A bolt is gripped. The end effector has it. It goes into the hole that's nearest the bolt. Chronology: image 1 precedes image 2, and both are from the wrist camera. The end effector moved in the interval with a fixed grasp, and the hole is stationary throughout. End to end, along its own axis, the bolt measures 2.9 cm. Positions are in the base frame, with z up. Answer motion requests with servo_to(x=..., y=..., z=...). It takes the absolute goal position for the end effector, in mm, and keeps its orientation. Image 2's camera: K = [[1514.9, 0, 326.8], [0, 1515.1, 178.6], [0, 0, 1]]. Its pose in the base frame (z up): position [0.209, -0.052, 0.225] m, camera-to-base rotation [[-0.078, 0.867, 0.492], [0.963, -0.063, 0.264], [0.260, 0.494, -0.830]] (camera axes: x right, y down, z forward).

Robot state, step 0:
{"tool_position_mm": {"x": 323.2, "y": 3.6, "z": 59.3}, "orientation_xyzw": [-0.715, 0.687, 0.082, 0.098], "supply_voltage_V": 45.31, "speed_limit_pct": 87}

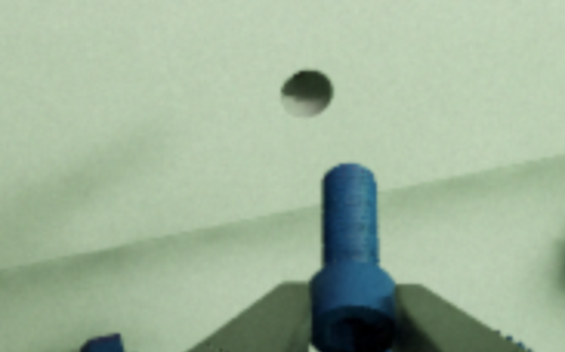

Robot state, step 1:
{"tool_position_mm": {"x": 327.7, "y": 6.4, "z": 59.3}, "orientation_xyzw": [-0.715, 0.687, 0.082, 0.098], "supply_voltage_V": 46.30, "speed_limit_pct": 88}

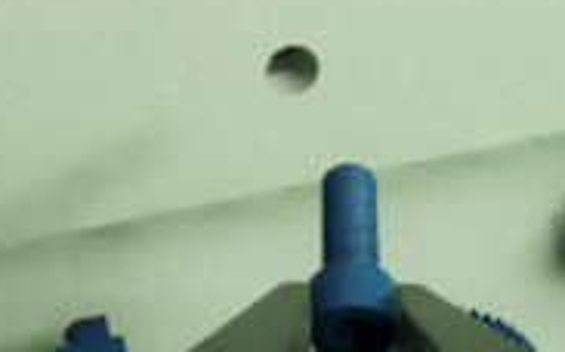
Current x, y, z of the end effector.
{"x": 327.7, "y": 6.4, "z": 59.3}

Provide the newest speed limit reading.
88%

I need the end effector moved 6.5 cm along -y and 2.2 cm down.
servo_to(x=327.7, y=-58.6, z=37.3)
